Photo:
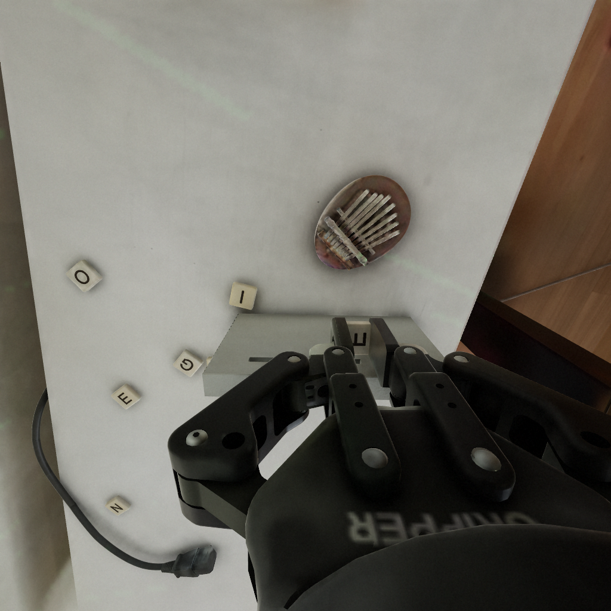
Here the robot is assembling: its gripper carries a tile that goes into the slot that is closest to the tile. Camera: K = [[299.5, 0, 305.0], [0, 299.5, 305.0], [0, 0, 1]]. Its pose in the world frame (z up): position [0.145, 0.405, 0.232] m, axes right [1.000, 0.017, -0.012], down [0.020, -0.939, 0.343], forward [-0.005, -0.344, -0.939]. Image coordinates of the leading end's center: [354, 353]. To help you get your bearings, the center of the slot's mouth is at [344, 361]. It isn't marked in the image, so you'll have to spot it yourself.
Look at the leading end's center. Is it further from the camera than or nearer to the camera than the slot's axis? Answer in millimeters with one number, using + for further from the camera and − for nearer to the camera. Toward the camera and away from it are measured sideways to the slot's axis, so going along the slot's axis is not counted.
-3.9

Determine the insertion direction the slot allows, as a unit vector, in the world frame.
[0.00, -1.00, 0.00]

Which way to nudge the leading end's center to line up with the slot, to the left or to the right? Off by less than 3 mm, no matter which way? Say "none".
left

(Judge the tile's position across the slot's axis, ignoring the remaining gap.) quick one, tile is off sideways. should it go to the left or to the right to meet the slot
to the left

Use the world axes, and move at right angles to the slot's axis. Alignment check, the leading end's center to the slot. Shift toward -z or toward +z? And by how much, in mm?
-z, 4.8 mm
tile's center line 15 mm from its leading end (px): [355, 329]
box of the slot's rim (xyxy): [327, 358, 361, 363]
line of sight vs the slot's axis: 60°
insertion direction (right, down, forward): [-0.02, 0.94, 0.34]
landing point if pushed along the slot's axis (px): [353, 365]
